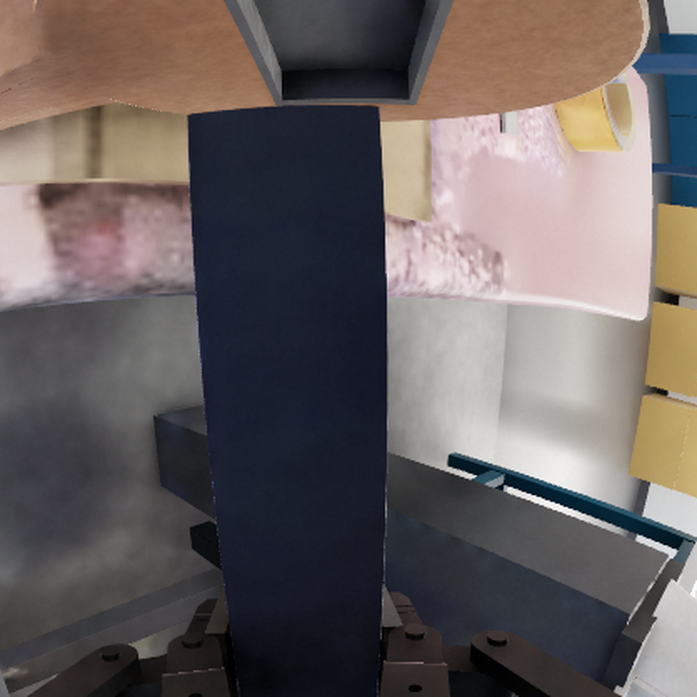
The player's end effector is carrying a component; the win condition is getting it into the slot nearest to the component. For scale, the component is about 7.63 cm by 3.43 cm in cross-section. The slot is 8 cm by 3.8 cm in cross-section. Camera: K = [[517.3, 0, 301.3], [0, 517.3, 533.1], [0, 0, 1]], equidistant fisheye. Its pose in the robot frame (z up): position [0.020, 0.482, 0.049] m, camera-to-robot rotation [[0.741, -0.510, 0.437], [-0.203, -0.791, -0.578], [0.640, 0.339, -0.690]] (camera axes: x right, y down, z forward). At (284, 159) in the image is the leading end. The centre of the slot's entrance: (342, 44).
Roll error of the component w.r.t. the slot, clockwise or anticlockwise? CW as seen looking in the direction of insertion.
clockwise
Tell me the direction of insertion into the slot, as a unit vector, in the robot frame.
[0.24, 0.97, 0.00]
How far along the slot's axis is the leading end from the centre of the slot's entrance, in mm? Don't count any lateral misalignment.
28 mm
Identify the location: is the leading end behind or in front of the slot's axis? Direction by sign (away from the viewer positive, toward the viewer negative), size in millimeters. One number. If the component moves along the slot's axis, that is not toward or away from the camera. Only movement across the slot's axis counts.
12
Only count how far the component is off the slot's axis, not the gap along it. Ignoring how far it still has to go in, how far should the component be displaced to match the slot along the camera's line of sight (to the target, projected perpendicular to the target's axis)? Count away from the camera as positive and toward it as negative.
-12 mm
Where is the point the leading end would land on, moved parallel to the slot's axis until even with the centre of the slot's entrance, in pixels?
(282, 64)
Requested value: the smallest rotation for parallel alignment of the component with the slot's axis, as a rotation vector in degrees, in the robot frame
[2, -1, 1]
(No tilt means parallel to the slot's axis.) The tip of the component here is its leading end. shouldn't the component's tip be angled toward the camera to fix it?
yes
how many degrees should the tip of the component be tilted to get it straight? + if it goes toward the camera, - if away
+2°
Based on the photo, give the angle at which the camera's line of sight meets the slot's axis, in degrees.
63 degrees
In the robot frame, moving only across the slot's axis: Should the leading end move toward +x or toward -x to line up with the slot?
+x
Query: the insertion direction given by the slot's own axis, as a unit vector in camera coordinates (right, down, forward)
[-0.02, -0.89, -0.46]
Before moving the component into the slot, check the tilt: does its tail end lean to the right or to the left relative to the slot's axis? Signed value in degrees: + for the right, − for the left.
1
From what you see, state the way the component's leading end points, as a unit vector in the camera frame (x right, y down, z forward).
[-0.04, -0.90, -0.42]
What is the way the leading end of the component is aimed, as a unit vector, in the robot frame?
[0.25, 0.97, -0.04]
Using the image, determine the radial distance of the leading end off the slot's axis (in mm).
19 mm
